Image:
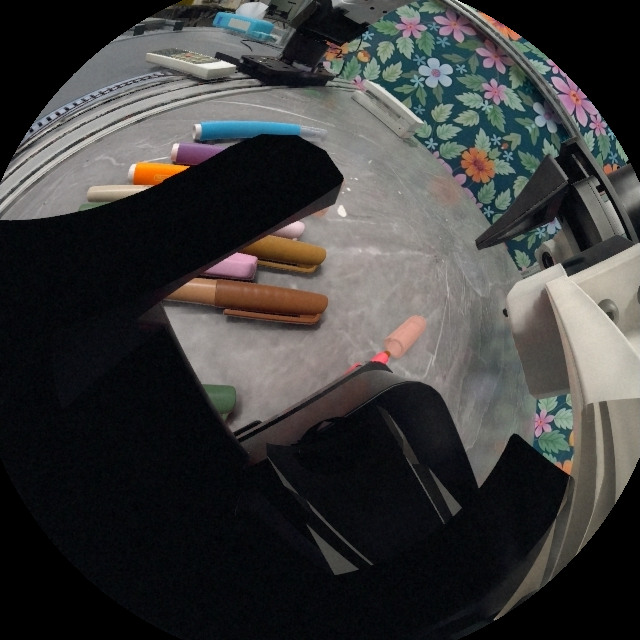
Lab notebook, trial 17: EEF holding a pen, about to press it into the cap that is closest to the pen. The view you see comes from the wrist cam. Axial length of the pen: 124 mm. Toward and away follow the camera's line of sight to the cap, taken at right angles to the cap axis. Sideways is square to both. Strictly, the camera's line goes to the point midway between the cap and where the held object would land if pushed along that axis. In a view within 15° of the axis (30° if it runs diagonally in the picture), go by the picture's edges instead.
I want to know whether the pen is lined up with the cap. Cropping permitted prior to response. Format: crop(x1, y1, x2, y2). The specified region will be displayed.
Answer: crop(340, 310, 440, 410)
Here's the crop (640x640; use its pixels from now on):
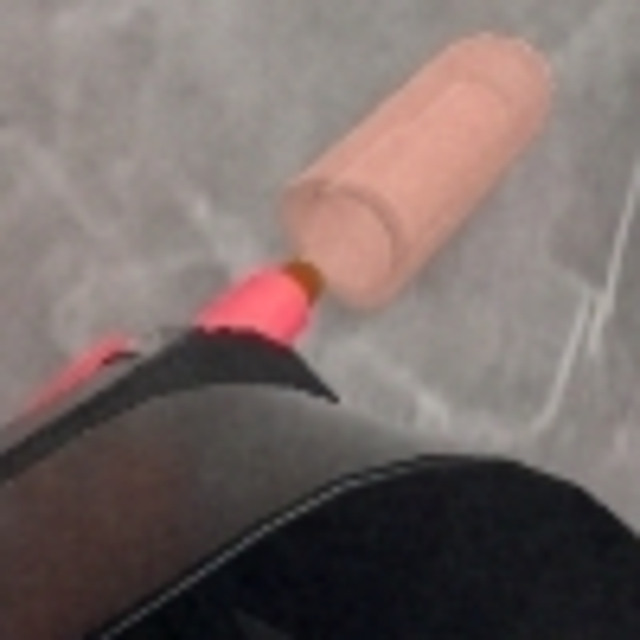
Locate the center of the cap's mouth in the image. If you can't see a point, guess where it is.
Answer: (345, 240)
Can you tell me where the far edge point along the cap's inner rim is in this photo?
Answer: (318, 266)
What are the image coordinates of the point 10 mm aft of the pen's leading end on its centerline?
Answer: (266, 319)
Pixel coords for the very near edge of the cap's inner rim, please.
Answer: (372, 214)
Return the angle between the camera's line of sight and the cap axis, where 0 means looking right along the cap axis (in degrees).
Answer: 46°
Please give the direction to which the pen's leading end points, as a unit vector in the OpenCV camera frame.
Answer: [0.68, -0.39, 0.62]
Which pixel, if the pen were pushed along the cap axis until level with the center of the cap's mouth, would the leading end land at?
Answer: (338, 249)
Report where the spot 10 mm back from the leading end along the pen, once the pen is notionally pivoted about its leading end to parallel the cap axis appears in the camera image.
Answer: (261, 322)
